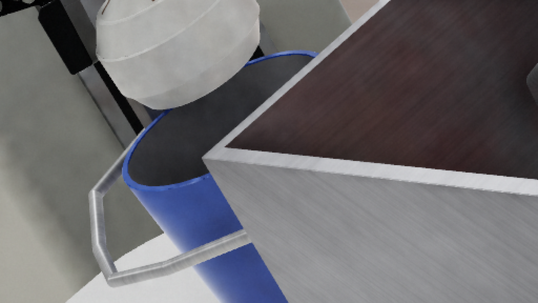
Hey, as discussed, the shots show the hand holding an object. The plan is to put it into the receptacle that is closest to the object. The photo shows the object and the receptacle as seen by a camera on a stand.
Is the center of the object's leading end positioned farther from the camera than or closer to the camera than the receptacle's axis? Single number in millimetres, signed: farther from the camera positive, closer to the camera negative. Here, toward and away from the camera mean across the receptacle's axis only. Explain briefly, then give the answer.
Bottom at (204, 70), receptacle at (224, 117)
Gap along the axis ≈ 14.4 mm
Pushed straight in, it lands at (228, 112)
Its miss has a component of 2.6 px farther from the camera
Scale that way ≈ 1.29 px/mm
Offset = 2.6 / 1.29 = 2.0 mm
Answer: 2.0
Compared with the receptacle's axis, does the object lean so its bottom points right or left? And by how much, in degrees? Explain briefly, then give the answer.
Bottom at (204, 70)
20 mm back along its center line: (166, 12)
If it were straight, that would be at (168, 11)
The difference has a component of 2.9 px left
At about 3.66 px/mm, that's 2.9 / 3.66 = 0.8 mm
Its top leans asin(0.8 / 20) = 2° that way, so its bottom points right
Answer: 2 degrees right
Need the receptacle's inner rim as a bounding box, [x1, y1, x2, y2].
[128, 53, 323, 186]
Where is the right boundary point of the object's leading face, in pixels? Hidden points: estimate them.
(260, 34)
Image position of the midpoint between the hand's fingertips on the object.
(166, 12)
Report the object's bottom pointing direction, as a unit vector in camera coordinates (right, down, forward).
[0.50, 0.77, 0.39]
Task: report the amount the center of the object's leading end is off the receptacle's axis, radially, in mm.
2.7
